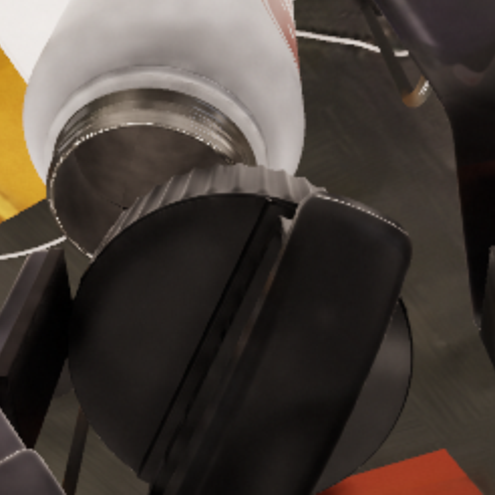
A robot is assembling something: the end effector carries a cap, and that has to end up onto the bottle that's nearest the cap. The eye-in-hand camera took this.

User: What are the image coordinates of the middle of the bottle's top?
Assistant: [148, 207]
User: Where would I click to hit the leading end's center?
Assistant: [238, 305]
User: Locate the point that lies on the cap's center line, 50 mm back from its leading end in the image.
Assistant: [231, 447]
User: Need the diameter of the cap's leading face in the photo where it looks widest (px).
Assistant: 299 px
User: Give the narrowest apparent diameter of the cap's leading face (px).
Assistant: 273 px
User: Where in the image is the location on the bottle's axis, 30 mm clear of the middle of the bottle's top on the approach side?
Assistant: [133, 286]
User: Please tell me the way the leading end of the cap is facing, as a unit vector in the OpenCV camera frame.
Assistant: [0.10, -0.21, 0.97]
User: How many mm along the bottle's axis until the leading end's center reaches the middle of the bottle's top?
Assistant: 38.1 mm
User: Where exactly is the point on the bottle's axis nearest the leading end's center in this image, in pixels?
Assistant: [129, 312]
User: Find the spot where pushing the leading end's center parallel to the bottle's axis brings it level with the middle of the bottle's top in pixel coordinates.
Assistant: [240, 199]
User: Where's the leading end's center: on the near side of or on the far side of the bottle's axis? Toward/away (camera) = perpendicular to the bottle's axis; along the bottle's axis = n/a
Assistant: near side
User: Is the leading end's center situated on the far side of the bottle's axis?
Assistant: no
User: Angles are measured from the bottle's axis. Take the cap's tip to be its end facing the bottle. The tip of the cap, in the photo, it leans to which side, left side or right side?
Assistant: right
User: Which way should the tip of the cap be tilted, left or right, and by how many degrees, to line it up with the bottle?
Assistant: Left, 3 degrees
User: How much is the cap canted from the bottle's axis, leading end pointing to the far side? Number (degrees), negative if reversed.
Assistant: +22
